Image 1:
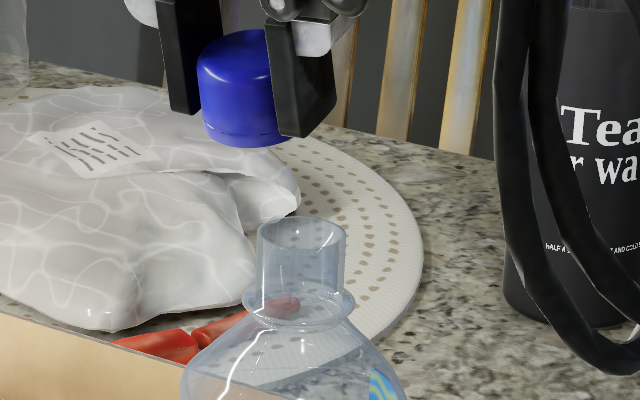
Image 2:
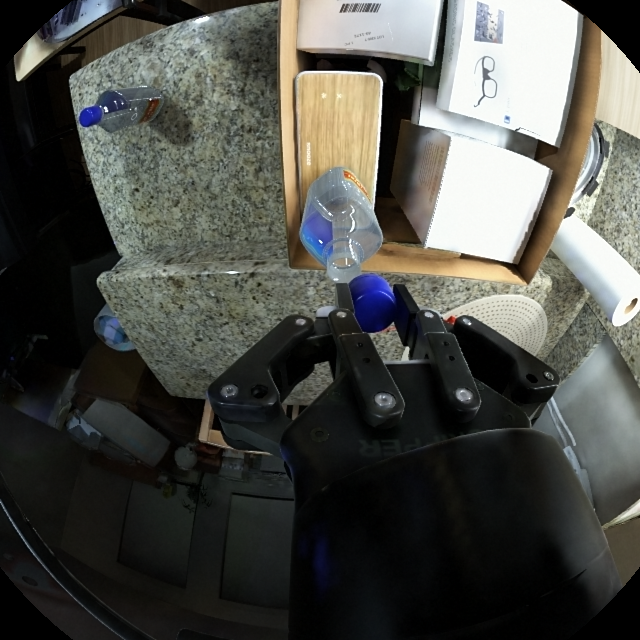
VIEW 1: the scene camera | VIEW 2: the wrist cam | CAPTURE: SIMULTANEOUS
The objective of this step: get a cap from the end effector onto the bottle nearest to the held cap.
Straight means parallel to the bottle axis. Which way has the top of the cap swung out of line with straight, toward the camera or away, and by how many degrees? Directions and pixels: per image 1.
Toward the camera, 10°
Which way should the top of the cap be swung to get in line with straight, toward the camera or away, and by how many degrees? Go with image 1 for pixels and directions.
Away from the camera, 10°
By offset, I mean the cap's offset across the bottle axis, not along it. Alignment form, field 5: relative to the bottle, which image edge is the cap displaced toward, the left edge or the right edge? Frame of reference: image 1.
Left edge
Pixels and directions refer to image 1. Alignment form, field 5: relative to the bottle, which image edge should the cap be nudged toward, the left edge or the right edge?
Right edge
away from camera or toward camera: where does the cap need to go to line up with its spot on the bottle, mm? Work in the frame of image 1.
toward camera, 3.3 mm
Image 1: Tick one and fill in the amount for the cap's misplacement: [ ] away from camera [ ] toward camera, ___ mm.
Away from camera, 3.3 mm
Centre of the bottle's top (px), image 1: [301, 233]
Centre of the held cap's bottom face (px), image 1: [258, 120]
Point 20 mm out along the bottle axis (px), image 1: [304, 167]
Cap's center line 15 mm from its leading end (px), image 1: [252, 73]
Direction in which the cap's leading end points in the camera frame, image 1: [0.10, 0.84, 0.53]
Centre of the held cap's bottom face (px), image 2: [367, 295]
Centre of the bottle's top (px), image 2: [344, 270]
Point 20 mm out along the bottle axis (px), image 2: [345, 287]
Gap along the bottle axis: 32.1 mm
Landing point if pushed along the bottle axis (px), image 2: [362, 267]
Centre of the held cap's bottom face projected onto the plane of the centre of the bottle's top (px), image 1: [254, 226]
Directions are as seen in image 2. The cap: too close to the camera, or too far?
Too close
